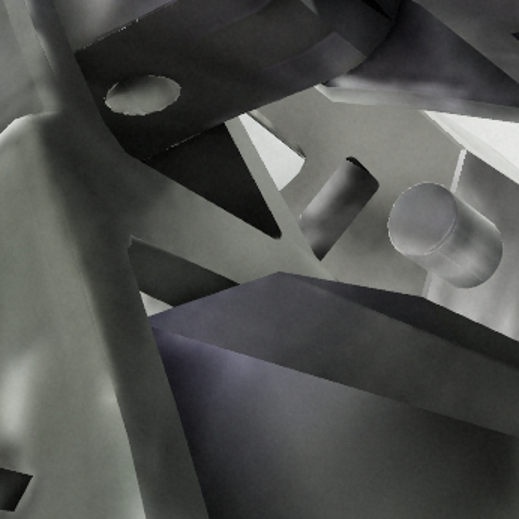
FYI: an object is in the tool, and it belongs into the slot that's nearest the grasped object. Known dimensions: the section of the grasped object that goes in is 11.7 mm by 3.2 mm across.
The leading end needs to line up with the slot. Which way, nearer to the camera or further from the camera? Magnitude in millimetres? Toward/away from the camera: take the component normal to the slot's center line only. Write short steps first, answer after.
Leading end at [276, 183], slot at [327, 216]
Gap along the axis ≈ 6.6 mm
Pushed straight in, it lands at [308, 199]
Its miss has a component of 24.1 px further from the camera
Scale that way ≈ 5.38 px/mm
Offset = 24.1 / 5.38 = 4.5 mm
So: nearer, 4.5 mm
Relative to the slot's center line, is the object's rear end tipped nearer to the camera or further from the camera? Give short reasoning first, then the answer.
If it were straight, the object would be seen about 47° from end-on
It's seen about 50° from end-on
Its rear end leans 50 - 47 = 3° further from the camera, so its leading end points nearer to the camera
So: further
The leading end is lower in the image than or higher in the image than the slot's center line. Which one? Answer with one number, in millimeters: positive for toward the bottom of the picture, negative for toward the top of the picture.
-0.9
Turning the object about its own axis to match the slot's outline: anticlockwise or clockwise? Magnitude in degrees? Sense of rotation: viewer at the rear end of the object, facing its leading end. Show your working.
Across its leading end, its midline runs from [245, 210] to [308, 154]
Matched to the slot, that would run from [247, 214] to [305, 151]
So it's rolled about 9° clockwise
So: anticlockwise, 9°
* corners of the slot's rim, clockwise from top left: [350, 152], [381, 184], [303, 283], [275, 247]
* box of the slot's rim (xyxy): [275, 152, 381, 283]
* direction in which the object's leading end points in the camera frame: [0.61, 0.50, 0.61]
